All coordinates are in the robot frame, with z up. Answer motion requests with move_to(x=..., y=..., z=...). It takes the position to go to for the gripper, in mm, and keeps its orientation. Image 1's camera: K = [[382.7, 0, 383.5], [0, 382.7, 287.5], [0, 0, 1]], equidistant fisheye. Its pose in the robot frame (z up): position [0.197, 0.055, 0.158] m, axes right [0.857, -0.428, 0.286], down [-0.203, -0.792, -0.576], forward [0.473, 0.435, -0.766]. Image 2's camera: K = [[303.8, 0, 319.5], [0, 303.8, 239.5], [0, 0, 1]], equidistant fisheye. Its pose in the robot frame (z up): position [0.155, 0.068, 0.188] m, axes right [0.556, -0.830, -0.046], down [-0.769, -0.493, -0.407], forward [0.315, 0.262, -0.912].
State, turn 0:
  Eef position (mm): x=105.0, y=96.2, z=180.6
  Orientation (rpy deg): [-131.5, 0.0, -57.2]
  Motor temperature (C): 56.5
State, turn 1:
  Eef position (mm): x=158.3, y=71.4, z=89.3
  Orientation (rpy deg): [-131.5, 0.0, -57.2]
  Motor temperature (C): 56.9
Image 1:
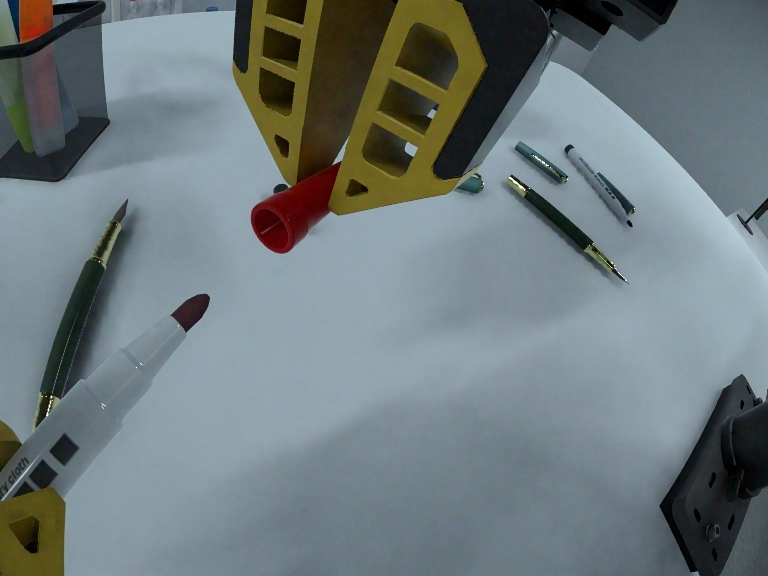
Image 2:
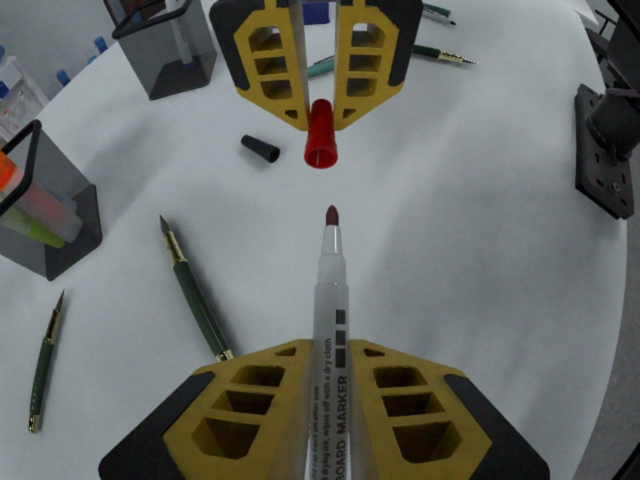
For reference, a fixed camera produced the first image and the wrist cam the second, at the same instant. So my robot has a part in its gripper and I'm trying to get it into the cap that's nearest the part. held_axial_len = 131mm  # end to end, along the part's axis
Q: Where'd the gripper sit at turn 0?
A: x=105.0, y=96.2, z=180.6
